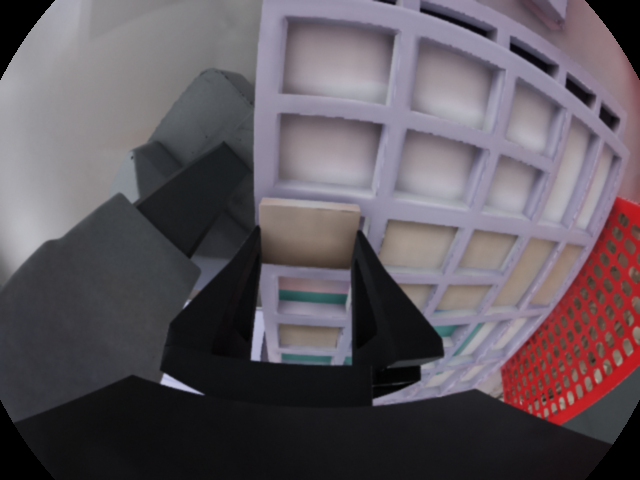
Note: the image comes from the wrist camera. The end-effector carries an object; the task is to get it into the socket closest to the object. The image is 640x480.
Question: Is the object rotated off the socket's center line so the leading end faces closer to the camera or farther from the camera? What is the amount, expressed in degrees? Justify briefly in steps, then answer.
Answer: If it were straight, the object would be seen about 32° from end-on
It's seen about 29° from end-on
Its back end leans 32 - 29 = 3° closer to the camera, so its leading end points farther from the camera
Final answer: 3° farther
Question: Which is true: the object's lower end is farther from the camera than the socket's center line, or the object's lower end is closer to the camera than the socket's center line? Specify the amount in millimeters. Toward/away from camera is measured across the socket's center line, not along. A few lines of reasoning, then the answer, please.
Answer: Leading end at [308, 230], socket at [319, 242]
Gap along the axis ≈ 3.9 mm
Pushed straight in, it lands at [308, 227]
Its miss has a component of 15.0 px closer to the camera
Scale that way ≈ 1.41 px/mm
Offset = 15.0 / 1.41 = 10.6 mm
Final answer: 10.6 mm closer
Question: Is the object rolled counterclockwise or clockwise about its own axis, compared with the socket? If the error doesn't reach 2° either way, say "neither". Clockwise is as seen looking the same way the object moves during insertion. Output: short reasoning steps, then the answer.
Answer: Across its leading end, its midline runs from [263, 227] to [353, 234]
Matched to the socket, that would run from [263, 227] to [353, 234]
So it's rolled about 0°
Final answer: neither
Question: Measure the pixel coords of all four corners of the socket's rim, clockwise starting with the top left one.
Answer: [273, 209], [371, 217], [359, 271], [274, 265]
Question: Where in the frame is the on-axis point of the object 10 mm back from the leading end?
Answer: [307, 239]
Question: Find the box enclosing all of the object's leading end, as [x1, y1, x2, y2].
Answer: [262, 197, 358, 260]
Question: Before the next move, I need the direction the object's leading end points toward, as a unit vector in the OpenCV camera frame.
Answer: [-0.01, -0.51, 0.86]
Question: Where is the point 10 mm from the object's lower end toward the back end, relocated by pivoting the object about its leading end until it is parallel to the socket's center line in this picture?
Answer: [307, 240]
